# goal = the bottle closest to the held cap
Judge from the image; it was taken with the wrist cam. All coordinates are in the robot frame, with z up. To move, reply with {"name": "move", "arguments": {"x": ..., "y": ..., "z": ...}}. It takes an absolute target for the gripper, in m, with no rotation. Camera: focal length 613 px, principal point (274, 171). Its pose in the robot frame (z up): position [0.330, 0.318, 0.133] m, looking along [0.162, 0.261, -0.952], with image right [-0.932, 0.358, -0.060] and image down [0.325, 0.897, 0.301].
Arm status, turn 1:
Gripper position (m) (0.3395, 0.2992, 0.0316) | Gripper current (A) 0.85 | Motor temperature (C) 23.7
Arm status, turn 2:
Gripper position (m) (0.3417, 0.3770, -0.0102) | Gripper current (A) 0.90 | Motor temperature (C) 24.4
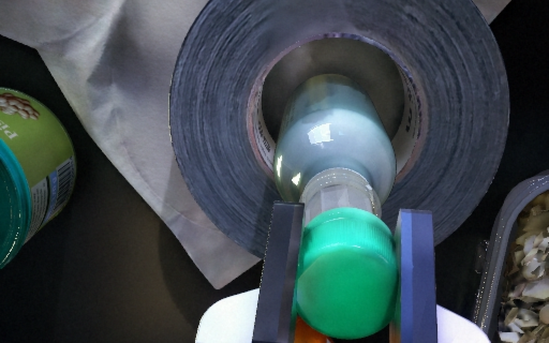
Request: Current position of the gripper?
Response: (0.3417, 0.3770, -0.0102)

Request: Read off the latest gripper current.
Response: 0.90 A

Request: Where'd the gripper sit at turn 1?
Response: (0.3395, 0.2992, 0.0316)

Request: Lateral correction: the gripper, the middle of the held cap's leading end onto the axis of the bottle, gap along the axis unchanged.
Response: {"name": "move", "arguments": {"x": 0.3429, "y": 0.3788, "z": -0.0102}}
